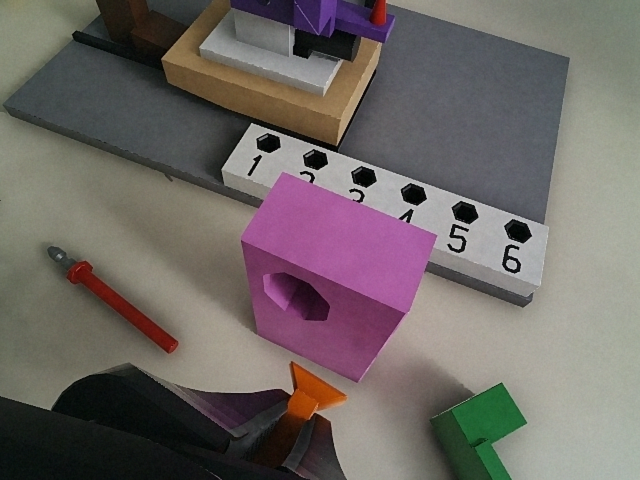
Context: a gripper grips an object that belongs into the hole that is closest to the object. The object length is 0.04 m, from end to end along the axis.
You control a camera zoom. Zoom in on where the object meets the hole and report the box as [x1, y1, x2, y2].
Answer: [150, 150, 480, 480]
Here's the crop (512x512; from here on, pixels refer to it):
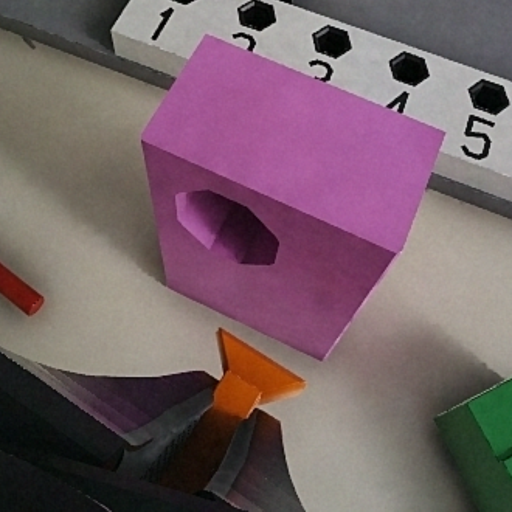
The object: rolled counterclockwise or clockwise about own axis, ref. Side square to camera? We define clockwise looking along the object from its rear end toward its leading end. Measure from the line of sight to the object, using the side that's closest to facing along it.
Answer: counterclockwise
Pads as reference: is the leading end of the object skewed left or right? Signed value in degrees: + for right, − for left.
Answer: 0
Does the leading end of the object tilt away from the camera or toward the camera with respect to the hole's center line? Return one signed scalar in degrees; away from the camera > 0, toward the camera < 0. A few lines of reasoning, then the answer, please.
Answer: If it were straight, the object would be seen about 78° from end-on
It's seen about 82° from end-on
Its rear end leans 82 - 78 = 4° away from the camera, so its leading end points toward the camera
=> -4
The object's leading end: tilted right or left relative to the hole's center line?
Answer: right
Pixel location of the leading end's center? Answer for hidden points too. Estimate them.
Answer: (261, 358)
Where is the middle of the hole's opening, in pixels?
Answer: (226, 230)
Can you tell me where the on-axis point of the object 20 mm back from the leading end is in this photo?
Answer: (203, 458)
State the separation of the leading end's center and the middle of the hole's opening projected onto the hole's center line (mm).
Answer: 19.8 mm
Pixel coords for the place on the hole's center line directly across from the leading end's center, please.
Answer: (180, 317)
